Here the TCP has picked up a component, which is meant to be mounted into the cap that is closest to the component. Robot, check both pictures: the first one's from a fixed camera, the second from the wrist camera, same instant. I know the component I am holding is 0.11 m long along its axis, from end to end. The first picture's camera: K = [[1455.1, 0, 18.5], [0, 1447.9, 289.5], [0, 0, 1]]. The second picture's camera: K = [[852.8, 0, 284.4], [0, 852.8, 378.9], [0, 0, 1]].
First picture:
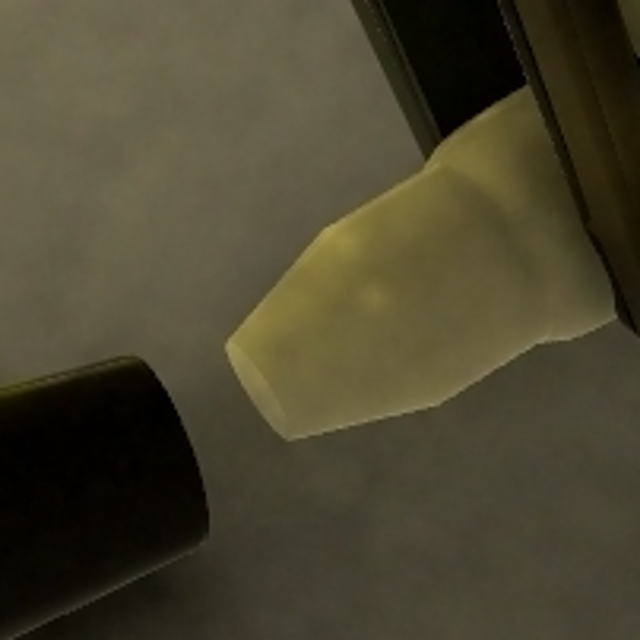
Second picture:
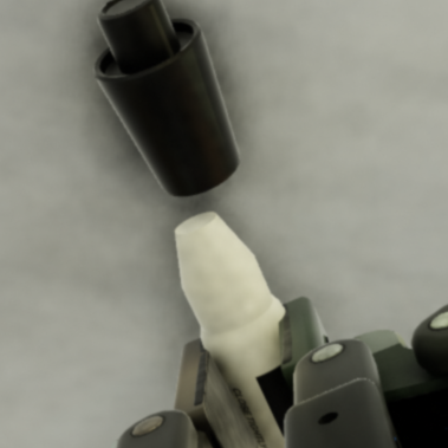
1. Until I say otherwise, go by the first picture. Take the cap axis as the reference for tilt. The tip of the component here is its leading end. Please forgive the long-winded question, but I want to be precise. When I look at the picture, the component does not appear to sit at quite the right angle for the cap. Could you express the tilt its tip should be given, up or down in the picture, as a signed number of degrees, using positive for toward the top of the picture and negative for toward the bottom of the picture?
+11°
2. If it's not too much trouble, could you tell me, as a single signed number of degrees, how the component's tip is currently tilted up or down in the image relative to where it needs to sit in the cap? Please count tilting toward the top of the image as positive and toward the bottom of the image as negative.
-11°
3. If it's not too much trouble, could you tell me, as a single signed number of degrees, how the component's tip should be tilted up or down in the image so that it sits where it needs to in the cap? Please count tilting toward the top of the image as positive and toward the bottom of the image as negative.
+11°
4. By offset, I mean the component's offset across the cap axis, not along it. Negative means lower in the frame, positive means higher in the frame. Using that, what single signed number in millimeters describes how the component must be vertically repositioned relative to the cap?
-2 mm
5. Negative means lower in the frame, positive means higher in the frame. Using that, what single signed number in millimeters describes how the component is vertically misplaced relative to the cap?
+2 mm
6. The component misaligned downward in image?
No
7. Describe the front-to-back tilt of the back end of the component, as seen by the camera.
Leaning toward the camera
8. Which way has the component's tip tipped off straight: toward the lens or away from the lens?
Away from the lens, by 8°.
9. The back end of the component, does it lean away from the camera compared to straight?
No
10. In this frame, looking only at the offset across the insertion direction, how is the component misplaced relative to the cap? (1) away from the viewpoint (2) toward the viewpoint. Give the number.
2
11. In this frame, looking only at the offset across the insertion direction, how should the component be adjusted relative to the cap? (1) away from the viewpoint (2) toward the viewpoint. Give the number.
1
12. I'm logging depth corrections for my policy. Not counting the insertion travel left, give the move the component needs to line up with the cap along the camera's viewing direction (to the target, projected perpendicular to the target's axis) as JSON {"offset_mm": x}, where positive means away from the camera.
{"offset_mm": 7}
